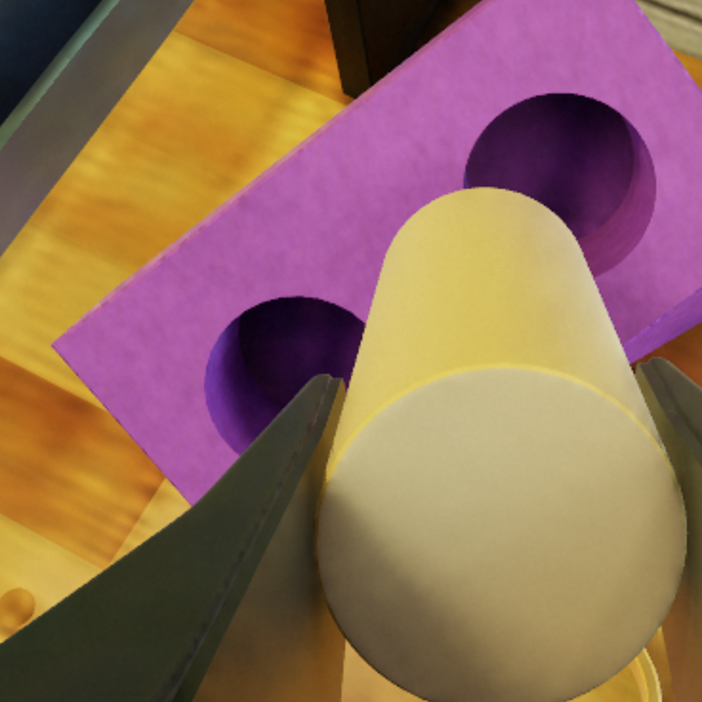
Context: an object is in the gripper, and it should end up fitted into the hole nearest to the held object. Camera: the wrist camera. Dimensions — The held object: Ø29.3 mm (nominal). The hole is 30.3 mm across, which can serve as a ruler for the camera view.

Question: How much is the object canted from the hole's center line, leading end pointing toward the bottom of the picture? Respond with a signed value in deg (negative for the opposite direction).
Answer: 0
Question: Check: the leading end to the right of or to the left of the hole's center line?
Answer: left
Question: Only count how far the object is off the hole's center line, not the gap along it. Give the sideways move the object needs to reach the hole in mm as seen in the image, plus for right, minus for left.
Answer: +11.9 mm
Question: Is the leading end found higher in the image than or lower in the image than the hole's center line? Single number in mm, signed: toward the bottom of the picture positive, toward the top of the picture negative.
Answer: 10.2
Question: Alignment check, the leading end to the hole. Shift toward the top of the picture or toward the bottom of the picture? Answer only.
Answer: up
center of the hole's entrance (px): (559, 189)
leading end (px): (484, 290)
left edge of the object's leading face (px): (379, 291)
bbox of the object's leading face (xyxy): [379, 186, 588, 390]
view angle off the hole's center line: 9 deg
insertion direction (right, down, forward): [-0.03, -0.20, 0.98]
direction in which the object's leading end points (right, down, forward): [-0.04, -0.20, 0.98]
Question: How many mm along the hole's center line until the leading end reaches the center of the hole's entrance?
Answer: Hard to tell from nearly end-on: roughly 9 to 33 mm. A look from the side would settle it.
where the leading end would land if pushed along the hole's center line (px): (484, 254)
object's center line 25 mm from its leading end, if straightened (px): (485, 335)
